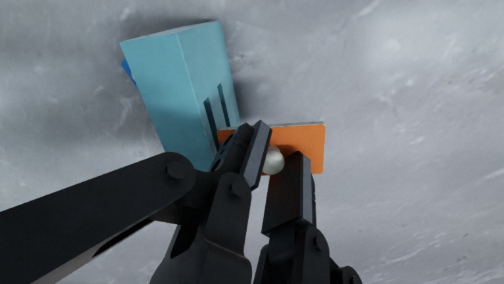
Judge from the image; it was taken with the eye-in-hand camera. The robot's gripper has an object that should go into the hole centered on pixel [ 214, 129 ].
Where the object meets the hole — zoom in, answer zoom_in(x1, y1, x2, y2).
zoom_in(160, 70, 370, 280)
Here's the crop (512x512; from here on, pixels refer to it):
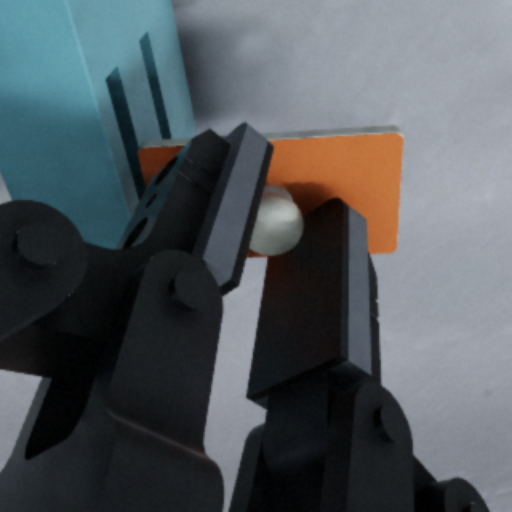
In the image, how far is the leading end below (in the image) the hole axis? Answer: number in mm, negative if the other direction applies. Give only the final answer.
12.9
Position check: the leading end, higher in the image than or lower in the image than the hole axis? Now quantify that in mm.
12.9 mm lower
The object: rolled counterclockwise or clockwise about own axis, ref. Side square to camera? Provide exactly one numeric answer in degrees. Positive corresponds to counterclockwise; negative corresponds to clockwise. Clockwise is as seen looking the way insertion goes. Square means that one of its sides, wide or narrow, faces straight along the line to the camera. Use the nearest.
34
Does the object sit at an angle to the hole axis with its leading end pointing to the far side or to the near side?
Near side
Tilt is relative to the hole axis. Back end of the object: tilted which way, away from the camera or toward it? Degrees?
Away from the camera, 4°
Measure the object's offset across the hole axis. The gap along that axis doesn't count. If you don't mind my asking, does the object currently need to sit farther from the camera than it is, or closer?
closer
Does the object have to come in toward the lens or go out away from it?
in
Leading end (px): (151, 203)
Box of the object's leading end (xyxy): [135, 140, 164, 260]
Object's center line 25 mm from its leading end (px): (263, 198)
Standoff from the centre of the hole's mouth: 3.1 mm
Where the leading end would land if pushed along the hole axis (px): (137, 204)
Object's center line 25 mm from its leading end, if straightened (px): (262, 199)
